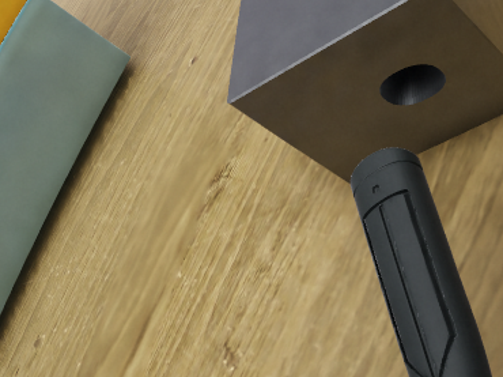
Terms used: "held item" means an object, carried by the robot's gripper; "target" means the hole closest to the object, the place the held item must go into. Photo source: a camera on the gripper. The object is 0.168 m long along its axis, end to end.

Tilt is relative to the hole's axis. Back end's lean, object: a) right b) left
a
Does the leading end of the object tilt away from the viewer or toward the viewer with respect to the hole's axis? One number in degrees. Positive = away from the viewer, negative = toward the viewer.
5
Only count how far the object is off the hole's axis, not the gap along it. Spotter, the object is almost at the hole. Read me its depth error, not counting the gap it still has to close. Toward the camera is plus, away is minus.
+3.5 mm
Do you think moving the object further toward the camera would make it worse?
Yes
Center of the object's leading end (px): [383, 166]
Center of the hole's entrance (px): [412, 85]
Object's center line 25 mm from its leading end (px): [408, 247]
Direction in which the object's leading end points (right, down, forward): [-0.22, -0.63, 0.74]
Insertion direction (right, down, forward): [-0.03, -0.73, 0.68]
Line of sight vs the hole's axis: 50°
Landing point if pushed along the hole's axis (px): [378, 79]
